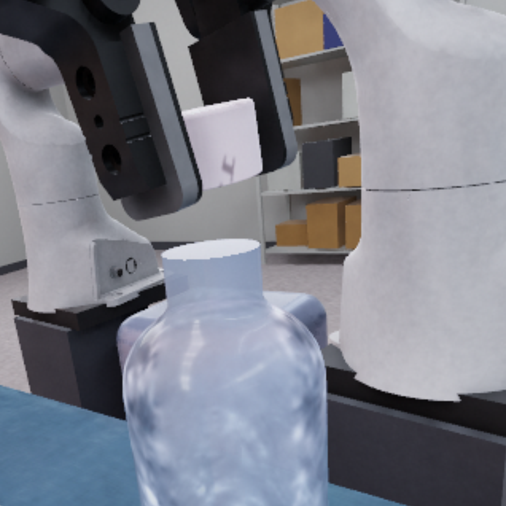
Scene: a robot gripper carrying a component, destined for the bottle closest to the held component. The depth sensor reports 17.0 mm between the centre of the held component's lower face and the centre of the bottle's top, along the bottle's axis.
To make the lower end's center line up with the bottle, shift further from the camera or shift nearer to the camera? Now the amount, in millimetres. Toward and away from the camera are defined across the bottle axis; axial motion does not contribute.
Hard to tell from this view: somewhere between 7.0 mm nearer and 4.0 mm further. I'd look again from closer, or from another side.

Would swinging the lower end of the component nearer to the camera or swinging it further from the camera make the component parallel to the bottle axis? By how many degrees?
nearer, 5°

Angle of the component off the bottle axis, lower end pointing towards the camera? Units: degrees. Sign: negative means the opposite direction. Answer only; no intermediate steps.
-5

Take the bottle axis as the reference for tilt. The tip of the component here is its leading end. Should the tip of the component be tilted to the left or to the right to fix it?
The tip should be tilted to the left.

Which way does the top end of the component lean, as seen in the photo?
Left

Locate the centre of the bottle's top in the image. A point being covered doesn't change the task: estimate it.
(210, 248)

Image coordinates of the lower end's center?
(201, 181)

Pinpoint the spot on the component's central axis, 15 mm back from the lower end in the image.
(190, 121)

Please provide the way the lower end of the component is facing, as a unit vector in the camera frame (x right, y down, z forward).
[0.20, 0.90, 0.39]

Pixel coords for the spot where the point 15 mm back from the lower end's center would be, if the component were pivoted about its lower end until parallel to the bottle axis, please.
(194, 120)

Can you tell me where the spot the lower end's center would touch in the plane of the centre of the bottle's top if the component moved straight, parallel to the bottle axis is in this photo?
(207, 245)
